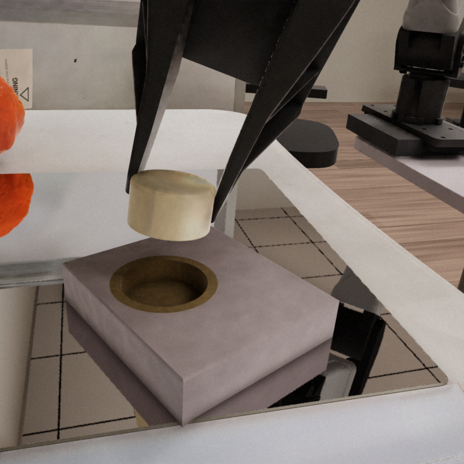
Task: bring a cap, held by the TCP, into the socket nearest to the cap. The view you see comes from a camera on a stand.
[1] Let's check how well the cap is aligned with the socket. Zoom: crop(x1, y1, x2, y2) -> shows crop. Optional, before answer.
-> crop(80, 130, 310, 360)
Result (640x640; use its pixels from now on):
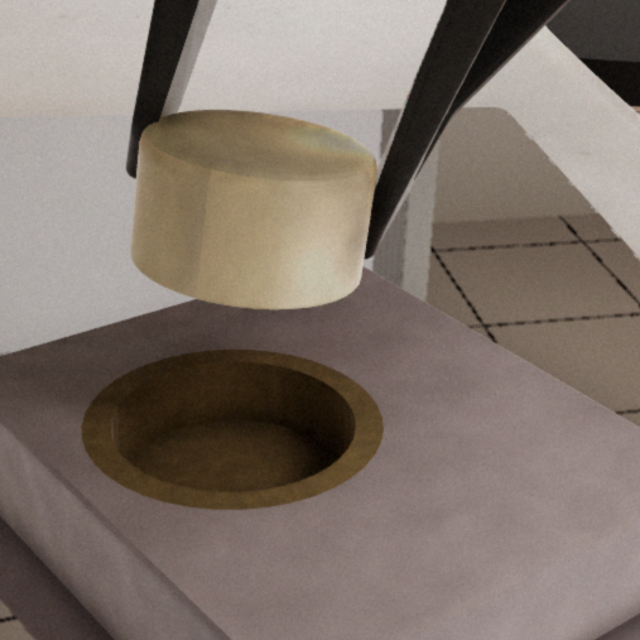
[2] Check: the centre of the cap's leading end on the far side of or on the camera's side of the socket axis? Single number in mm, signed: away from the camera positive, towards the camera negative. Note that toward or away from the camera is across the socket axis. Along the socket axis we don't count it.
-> 1.2
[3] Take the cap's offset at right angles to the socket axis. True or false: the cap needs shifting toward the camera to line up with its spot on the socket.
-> True
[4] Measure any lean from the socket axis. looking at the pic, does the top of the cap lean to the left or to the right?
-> right
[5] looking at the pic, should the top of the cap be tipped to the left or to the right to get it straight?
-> left
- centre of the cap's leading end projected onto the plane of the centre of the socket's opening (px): (245, 417)
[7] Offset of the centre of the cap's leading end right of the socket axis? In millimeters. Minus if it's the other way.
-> 1.5
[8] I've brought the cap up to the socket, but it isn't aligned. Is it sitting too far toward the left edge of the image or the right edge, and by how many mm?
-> The right edge, 1.5 mm
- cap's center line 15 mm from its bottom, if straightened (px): (247, 156)
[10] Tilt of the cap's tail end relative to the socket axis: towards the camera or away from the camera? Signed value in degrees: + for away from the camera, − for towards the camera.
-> 4
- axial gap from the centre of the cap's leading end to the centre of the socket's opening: 23.4 mm
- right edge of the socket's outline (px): (355, 421)
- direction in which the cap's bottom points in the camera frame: [-0.16, 0.92, 0.35]
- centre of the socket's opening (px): (234, 421)
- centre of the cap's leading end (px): (246, 264)
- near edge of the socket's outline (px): (233, 492)
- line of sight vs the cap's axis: 69°
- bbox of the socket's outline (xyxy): [111, 362, 355, 491]
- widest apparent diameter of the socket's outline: 244 px
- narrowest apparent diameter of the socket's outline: 129 px
